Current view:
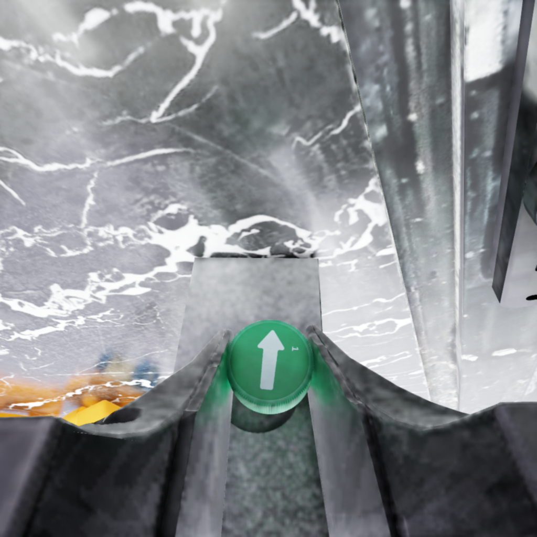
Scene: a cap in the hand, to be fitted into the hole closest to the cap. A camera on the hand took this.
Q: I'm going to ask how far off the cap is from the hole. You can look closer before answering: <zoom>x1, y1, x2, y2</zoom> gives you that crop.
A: <zoom>180, 280, 380, 480</zoom>
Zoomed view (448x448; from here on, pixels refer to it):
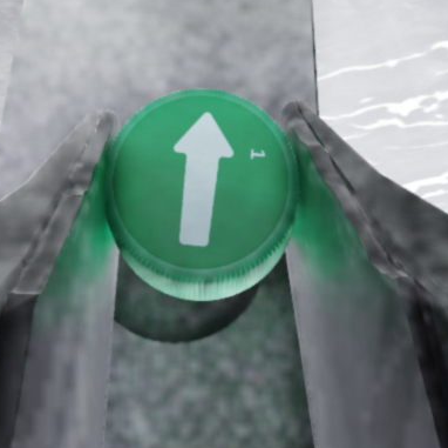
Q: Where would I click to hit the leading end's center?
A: (202, 202)
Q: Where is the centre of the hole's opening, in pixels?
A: (176, 246)
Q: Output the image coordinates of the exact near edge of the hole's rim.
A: (185, 342)
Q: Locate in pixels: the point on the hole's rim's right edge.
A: (266, 235)
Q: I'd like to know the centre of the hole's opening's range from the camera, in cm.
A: 15.8 cm
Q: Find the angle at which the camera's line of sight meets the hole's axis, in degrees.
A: 19°
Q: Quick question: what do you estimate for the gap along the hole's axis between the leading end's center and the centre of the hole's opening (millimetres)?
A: 19 mm
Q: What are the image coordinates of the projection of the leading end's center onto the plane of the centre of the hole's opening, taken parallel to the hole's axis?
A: (204, 242)
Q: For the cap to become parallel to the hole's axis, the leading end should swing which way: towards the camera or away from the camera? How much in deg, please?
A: Towards, 5°
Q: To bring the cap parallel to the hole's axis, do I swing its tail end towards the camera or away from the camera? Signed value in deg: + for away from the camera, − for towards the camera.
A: 5
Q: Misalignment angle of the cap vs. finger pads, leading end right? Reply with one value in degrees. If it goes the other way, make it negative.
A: 0
